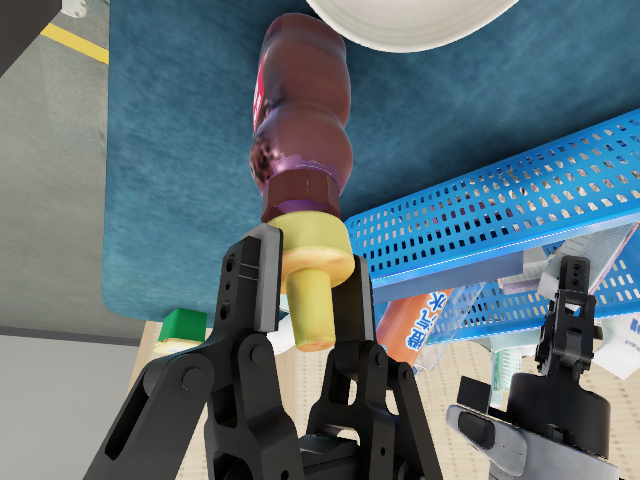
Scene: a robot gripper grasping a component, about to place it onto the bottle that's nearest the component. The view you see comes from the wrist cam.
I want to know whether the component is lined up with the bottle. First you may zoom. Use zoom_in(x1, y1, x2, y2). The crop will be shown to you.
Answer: zoom_in(200, 130, 420, 350)
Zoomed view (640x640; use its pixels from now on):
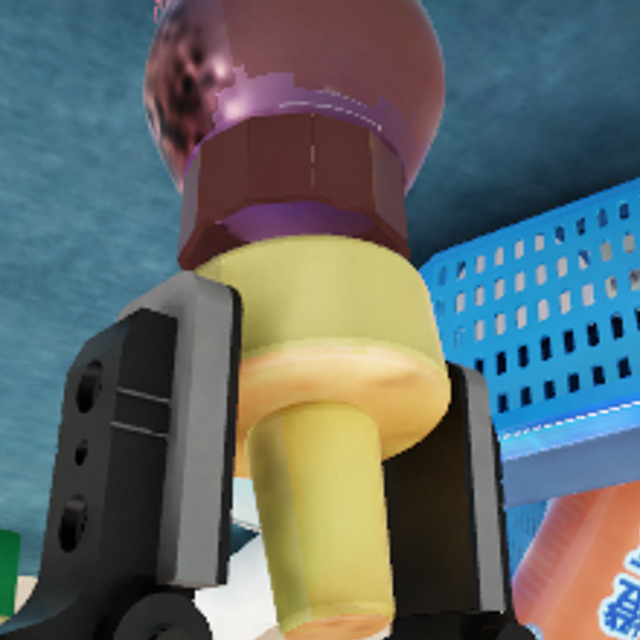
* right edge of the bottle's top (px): (410, 269)
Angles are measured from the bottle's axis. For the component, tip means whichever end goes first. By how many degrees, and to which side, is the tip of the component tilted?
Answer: 6.4° to the left
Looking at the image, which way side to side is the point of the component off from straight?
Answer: Left
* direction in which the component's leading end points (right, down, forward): [-0.14, -0.84, 0.53]
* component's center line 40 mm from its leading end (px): (329, 570)
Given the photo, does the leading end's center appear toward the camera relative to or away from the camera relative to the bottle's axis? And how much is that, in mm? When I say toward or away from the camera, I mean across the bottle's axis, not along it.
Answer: away, 4 mm
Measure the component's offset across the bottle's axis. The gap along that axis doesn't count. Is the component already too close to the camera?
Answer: No
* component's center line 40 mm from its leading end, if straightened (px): (295, 574)
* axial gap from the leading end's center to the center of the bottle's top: 5 mm
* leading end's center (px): (295, 313)
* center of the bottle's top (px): (295, 269)
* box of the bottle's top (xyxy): [179, 195, 410, 329]
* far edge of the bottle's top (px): (296, 329)
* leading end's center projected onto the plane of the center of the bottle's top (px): (295, 285)
